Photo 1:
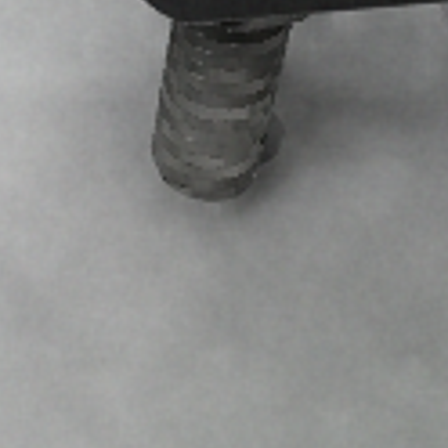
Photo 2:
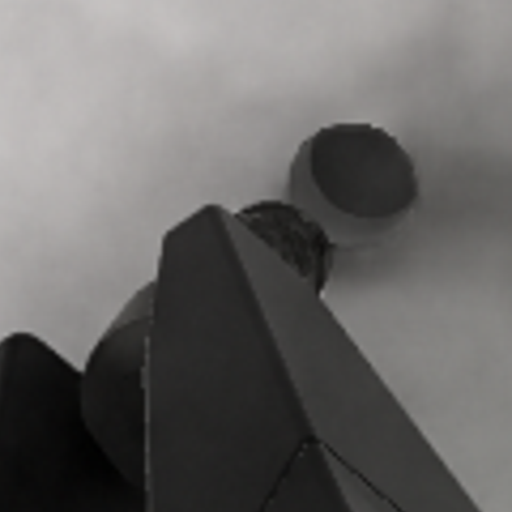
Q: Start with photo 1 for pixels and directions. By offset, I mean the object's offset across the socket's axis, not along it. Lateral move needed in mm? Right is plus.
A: 1.4 mm

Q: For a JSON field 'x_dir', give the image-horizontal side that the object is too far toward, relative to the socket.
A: left

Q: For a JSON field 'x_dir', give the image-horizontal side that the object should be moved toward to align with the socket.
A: right

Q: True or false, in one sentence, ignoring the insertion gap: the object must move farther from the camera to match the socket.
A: True, it must move farther from the camera.

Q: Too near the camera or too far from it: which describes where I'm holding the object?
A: Too near the camera.

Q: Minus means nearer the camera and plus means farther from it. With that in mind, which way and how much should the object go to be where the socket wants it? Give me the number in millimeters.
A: +6.7 mm

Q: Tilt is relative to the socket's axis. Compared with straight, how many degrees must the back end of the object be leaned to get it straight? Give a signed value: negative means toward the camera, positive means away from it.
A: +7°

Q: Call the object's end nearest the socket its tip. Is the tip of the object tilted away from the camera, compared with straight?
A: Yes

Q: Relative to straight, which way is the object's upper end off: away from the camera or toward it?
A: Its upper end is off toward the camera.
